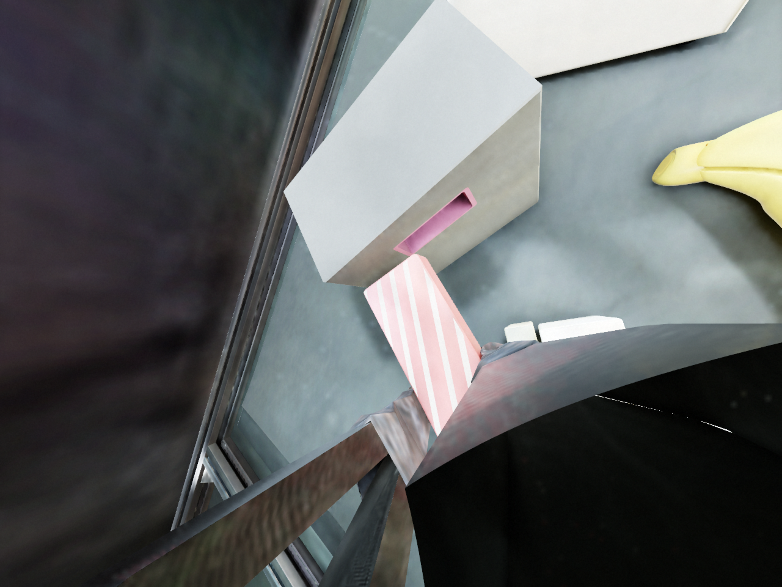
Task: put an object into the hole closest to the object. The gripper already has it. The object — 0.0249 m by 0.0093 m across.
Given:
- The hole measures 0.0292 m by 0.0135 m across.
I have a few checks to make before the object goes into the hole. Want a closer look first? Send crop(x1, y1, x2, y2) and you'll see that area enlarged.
crop(200, 130, 560, 490)
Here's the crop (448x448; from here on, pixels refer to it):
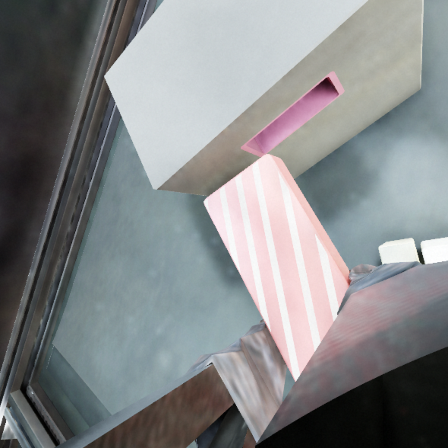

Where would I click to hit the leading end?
(240, 178)

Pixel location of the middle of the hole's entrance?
(292, 119)

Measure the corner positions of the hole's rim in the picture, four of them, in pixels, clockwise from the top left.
(244, 145), (328, 75), (339, 94), (264, 154)

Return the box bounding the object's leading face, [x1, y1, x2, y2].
[201, 151, 280, 200]

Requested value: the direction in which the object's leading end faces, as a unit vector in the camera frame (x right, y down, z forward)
[-0.47, -0.85, 0.23]

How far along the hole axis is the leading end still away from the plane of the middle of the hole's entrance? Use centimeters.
0.84 cm

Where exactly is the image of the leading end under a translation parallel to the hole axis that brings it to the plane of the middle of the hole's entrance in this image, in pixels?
(227, 155)

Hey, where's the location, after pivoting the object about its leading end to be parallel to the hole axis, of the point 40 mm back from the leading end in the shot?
(311, 307)

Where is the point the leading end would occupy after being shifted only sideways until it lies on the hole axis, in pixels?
(306, 141)

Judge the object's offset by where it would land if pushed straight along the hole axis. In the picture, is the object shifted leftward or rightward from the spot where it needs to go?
It's shifted leftward.

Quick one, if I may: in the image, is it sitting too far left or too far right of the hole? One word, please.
left

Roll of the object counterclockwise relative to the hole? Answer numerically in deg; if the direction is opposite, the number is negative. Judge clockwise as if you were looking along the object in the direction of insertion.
-1

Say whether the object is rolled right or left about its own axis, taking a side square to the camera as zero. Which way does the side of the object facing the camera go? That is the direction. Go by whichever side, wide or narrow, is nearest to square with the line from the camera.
left

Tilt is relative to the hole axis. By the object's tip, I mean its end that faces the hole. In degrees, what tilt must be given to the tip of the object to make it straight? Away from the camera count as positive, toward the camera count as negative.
+5°
